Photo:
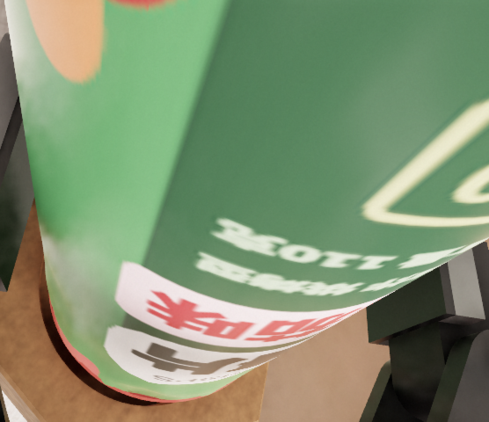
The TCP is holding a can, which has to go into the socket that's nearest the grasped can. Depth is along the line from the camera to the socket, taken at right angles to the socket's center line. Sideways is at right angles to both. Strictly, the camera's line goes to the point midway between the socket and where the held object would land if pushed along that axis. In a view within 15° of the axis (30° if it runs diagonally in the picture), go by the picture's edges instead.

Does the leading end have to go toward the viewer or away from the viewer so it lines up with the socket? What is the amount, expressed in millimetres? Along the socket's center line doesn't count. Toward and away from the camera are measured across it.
0 mm
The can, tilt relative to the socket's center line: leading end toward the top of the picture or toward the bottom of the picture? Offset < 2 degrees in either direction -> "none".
Down
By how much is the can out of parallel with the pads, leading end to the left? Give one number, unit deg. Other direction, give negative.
0
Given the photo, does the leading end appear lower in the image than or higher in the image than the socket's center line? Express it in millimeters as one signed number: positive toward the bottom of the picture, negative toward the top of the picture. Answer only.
1
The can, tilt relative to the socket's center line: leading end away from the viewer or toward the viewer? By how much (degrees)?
Away, 11 degrees
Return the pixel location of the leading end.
[168, 281]
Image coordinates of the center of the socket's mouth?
[153, 287]
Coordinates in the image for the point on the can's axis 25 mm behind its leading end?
[185, 247]
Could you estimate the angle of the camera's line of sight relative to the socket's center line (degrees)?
27 degrees
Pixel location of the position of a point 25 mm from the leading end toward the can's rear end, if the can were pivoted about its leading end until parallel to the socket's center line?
[211, 259]
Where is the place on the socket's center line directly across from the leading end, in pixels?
[168, 279]
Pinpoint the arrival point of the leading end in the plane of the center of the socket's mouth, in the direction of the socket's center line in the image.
[152, 289]
